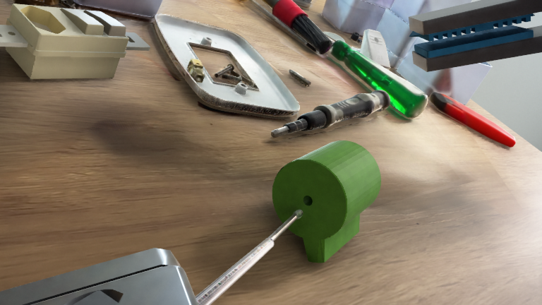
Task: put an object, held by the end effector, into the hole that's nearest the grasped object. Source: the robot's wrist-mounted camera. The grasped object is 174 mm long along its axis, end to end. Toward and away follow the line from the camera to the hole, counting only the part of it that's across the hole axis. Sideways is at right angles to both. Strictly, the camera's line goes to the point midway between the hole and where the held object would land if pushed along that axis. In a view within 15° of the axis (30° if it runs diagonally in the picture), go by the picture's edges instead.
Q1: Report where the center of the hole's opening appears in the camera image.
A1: (307, 200)
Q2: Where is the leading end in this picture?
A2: (300, 212)
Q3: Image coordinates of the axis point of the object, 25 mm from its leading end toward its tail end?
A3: (277, 233)
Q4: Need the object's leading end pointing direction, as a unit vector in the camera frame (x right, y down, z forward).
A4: [0.46, -0.28, 0.84]
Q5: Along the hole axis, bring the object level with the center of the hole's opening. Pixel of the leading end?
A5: (300, 212)
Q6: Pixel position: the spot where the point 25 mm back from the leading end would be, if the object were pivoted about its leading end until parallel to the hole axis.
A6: (274, 229)
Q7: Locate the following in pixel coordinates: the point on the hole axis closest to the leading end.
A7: (307, 200)
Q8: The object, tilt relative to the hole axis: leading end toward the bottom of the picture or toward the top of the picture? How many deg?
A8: Up, 4.7°
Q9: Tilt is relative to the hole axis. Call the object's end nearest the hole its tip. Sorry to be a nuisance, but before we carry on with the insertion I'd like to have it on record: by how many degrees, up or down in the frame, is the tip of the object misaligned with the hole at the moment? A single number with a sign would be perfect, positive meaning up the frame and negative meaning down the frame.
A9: +4.7°
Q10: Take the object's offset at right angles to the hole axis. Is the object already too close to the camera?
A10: No
